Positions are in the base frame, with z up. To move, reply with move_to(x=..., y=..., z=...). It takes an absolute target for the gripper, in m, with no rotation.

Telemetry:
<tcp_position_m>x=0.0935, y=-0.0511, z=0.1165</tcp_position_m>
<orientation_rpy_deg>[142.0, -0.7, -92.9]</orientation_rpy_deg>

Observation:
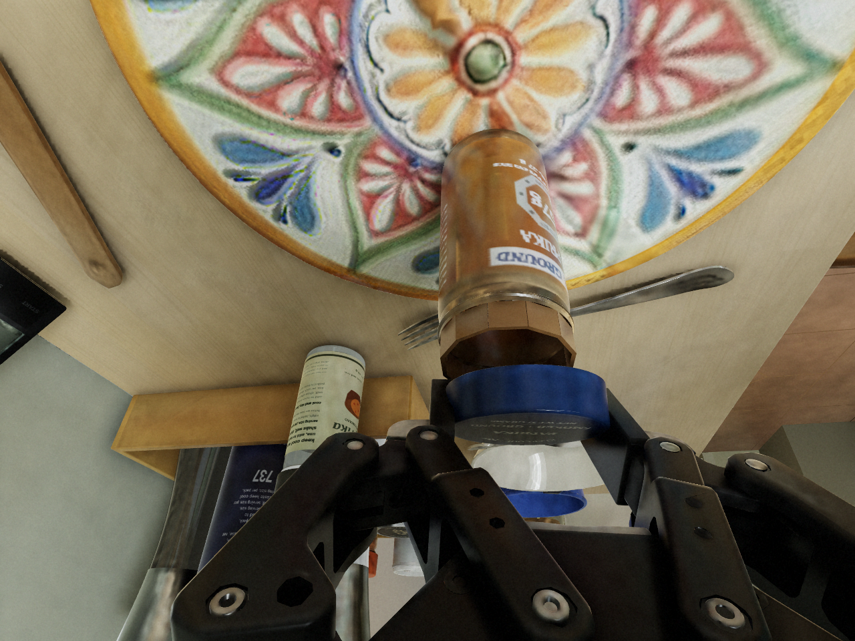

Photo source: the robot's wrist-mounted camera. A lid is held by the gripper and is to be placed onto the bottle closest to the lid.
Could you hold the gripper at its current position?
move_to(x=0.0935, y=-0.0511, z=0.1165)

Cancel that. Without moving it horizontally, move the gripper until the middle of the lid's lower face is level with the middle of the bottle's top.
move_to(x=0.0935, y=-0.0511, z=0.1093)
